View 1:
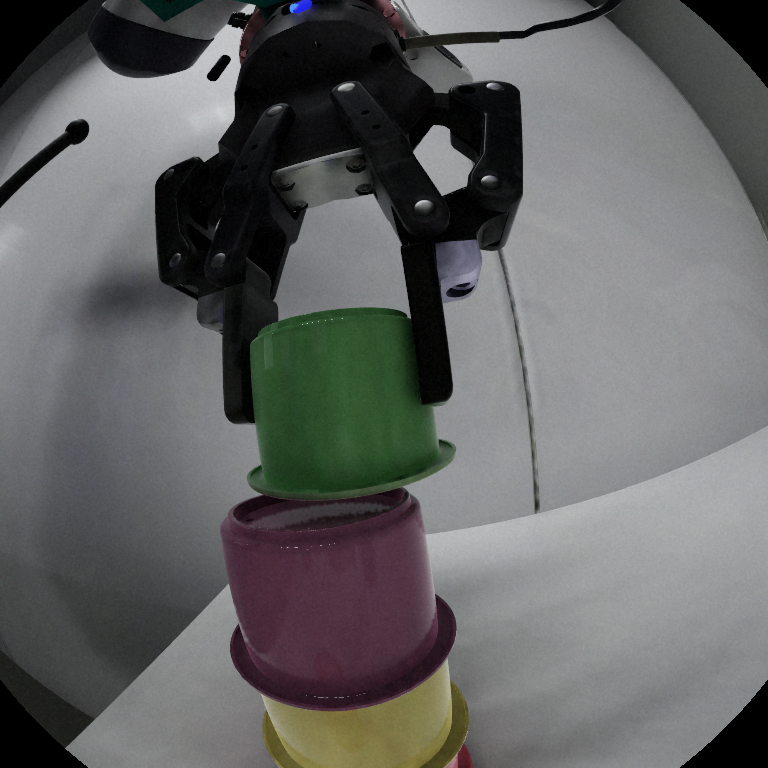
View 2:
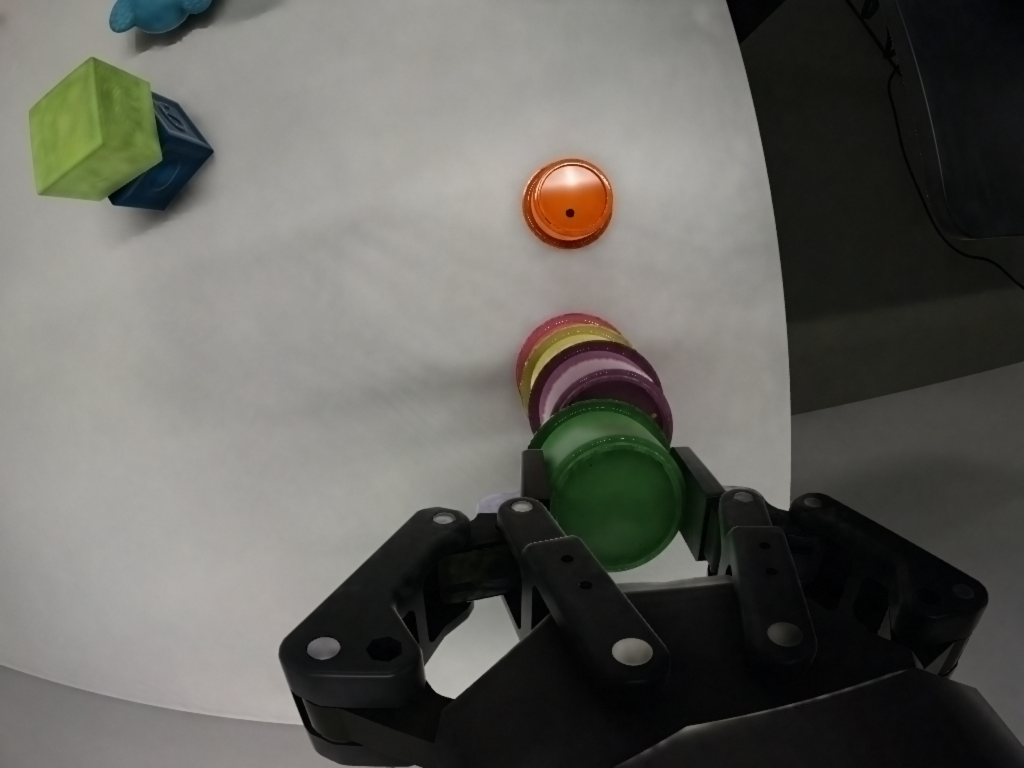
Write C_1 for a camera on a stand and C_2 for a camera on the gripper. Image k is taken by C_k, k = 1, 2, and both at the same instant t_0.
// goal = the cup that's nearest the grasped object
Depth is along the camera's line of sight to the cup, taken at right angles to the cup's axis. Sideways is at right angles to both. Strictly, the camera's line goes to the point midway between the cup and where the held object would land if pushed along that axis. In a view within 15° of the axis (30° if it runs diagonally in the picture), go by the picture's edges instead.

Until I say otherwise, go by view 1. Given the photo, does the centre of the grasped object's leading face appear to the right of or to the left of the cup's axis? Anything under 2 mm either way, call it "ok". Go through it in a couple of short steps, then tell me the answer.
Leading end at (351, 466), cup at (317, 500)
Gap along the axis ≈ 5.7 mm
Pushed straight on, it lands at (354, 487)
Its miss has a component of 38.1 px right
Scale that way ≈ 4.0 px/mm
Offset = 38.1 / 4.0 = 9.5 mm
Answer: Right
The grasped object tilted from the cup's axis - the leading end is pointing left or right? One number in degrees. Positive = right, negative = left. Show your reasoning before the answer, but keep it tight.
Leading end at (351, 466)
30 mm back along its center line: (335, 352)
If it were straight, that would be at (339, 353)
The difference has a component of 4.0 px left
At about 3.78 px/mm, that's 4.0 / 3.78 = 1.1 mm
Its tail end leans asin(1.1 / 30) = 2° that way, so its leading end points right
Answer: +2
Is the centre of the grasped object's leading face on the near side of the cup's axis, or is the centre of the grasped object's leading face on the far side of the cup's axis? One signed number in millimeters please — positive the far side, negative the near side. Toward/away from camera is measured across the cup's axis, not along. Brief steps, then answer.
View 1: leading end at (351, 466), cup at (317, 500)
View 2: leading end at (598, 474), cup at (612, 434)
Let g be the gap along the axis, d the offset away from view 1's camera, and s the offset to the right in view 1
s ≈ 9.5 mm
In view 1 it looks 7.9 mm out along the axis: 0.97 g + 0.24 d - 0.01 s = 7.9
In view 2 it looks 9.6 mm out along the axis: 0.35 g + 0.91 d - 0.21 s = 9.6
Solving: g = 5.6 mm, d = 10.6 mm
Answer: +10.6
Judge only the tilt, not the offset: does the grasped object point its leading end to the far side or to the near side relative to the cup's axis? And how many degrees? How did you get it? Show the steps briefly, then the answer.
Leading end at (351, 466)
30 mm back along its center line: (335, 352)
If it were straight, that would be at (339, 353)
The difference has a component of 2.0 px to the near side
At about 0.75 px/mm, that's 2.0 / 0.75 = 2.7 mm
Its tail end leans asin(2.7 / 30) = 5° that way, so its leading end points to the far side
Answer: 5 degrees to the far side
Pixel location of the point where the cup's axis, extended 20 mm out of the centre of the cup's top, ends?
(307, 416)
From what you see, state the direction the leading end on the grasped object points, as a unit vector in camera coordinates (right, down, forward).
[0.13, 0.99, 0.01]
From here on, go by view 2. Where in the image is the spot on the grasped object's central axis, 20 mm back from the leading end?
(608, 492)
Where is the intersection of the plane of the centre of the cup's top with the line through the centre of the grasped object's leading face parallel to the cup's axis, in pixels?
(596, 468)
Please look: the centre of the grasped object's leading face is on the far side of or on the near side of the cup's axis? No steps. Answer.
Far side
